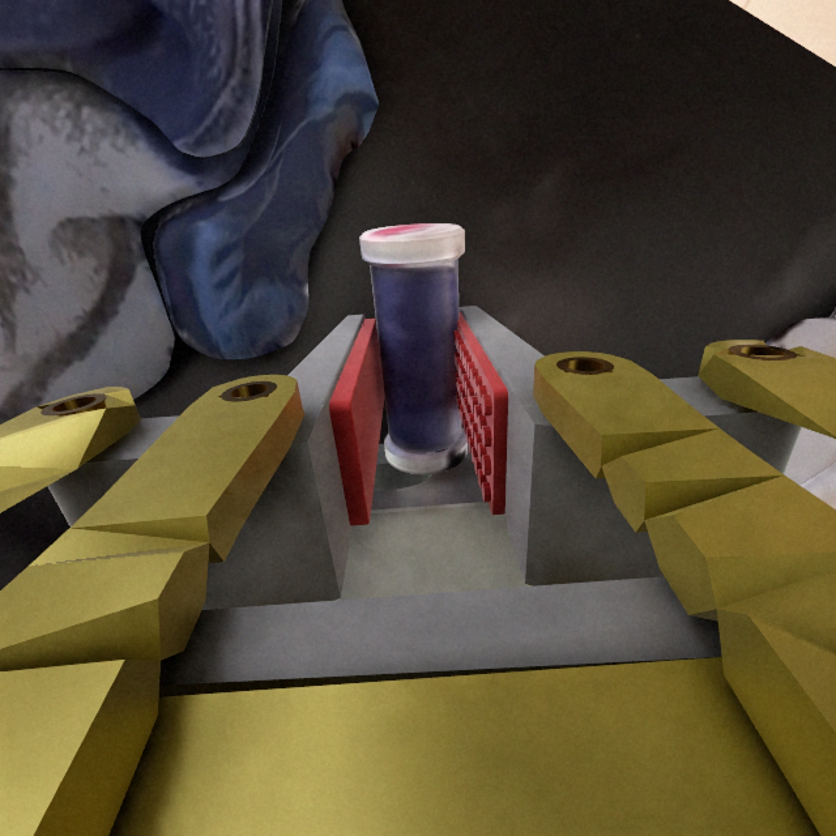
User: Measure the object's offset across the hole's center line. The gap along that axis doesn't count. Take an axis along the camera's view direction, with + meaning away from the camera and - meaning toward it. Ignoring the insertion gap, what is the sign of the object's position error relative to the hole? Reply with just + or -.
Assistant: +
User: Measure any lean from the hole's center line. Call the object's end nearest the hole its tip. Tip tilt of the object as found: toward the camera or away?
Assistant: As found, the tip is tilted 23° away from the camera.
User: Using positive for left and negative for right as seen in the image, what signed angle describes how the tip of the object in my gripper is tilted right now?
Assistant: -2°
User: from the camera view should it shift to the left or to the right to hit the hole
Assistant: to the left
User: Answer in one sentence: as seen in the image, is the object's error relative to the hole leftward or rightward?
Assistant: Its error is rightward.
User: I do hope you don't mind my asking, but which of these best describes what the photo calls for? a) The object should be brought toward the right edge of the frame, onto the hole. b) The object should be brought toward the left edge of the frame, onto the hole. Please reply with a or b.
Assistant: b
